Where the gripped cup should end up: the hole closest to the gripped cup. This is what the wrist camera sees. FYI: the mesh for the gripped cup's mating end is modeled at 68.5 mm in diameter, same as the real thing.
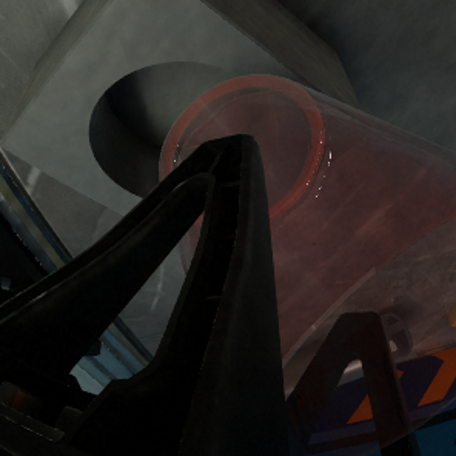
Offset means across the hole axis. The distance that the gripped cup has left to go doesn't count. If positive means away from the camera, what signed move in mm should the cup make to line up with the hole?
+3.0 mm
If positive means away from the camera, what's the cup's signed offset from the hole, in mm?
-3.0 mm
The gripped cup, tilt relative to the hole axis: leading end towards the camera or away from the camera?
away
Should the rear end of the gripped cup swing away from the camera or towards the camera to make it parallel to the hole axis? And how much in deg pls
away, 13°
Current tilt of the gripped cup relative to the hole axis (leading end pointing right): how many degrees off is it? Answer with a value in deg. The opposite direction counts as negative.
-18
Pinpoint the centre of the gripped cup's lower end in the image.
(245, 157)
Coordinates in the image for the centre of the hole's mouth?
(183, 142)
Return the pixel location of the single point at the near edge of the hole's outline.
(176, 61)
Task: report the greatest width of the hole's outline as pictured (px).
191 px
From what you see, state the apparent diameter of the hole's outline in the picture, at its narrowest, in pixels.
143 px
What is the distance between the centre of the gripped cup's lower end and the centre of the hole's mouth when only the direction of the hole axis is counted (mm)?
12.6 mm
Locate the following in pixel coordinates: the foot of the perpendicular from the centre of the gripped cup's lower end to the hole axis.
(183, 167)
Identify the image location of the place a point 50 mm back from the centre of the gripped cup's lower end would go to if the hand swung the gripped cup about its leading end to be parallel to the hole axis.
(261, 283)
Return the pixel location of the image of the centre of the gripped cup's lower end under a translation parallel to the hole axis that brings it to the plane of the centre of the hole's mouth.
(242, 133)
